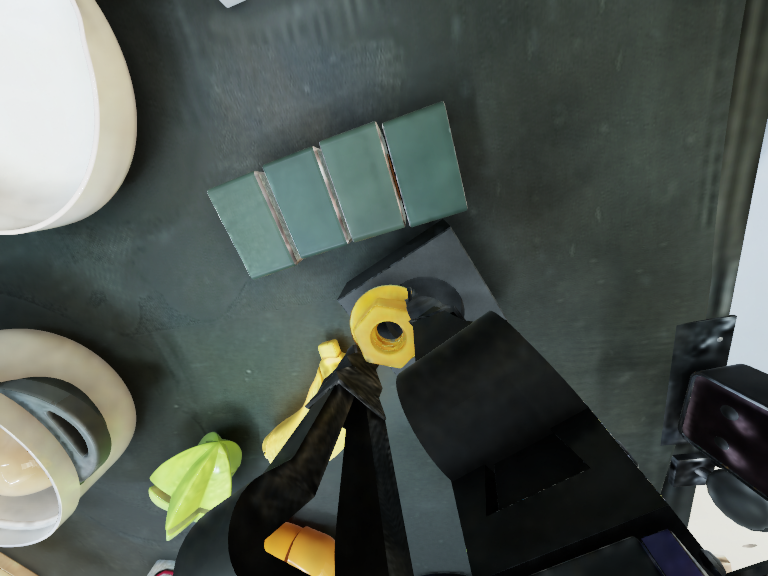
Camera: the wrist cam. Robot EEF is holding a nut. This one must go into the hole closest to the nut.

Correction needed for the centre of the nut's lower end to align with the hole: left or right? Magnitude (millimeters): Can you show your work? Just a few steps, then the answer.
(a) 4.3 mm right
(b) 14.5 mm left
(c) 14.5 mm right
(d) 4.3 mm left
Leading end at (390, 324), hole at (424, 314)
Gap along the axis ≈ 12.5 mm
Pushed straight in, it lands at (392, 311)
Its miss has a component of 32.0 px left
Scale that way ≈ 2.21 px/mm
Offset = 32.0 / 2.21 = 14.5 mm
Answer: c
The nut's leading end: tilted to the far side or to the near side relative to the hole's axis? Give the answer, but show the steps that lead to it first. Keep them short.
If it were straight, the nut would be seen about 27° from end-on
It's seen about 24° from end-on
Its tail end leans 27 - 24 = 3° to the near side, so its leading end points to the far side
Answer: Far side
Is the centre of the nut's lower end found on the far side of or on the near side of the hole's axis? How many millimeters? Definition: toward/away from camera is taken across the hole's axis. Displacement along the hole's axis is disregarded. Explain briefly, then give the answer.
Leading end at (390, 324), hole at (424, 314)
Gap along the axis ≈ 12.5 mm
Pushed straight in, it lands at (392, 311)
Its miss has a component of 3.5 px to the near side
Scale that way ≈ 2.0 px/mm
Offset = 3.5 / 2.0 = 1.8 mm
Answer: 1.8 mm to the near side
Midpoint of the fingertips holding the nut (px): (392, 329)
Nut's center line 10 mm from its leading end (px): (388, 335)
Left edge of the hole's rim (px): (384, 315)
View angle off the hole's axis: 26 deg
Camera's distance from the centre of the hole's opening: 13.4 cm
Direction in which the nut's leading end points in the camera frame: [0.10, -0.28, 0.95]
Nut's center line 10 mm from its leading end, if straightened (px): (389, 336)
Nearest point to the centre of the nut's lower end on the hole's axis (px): (426, 327)
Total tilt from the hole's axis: 4 deg
